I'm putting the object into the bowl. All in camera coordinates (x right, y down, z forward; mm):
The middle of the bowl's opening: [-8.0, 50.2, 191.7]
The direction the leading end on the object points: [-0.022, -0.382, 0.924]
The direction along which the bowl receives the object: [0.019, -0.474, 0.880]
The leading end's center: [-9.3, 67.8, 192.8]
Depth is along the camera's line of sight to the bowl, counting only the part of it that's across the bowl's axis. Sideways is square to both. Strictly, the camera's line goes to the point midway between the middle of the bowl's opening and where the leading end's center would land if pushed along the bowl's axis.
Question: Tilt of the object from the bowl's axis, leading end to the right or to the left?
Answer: left
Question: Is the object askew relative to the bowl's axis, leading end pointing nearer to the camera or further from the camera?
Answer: further
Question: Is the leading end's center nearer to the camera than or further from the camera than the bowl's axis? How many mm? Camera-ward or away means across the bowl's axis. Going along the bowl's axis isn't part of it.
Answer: 16 mm further
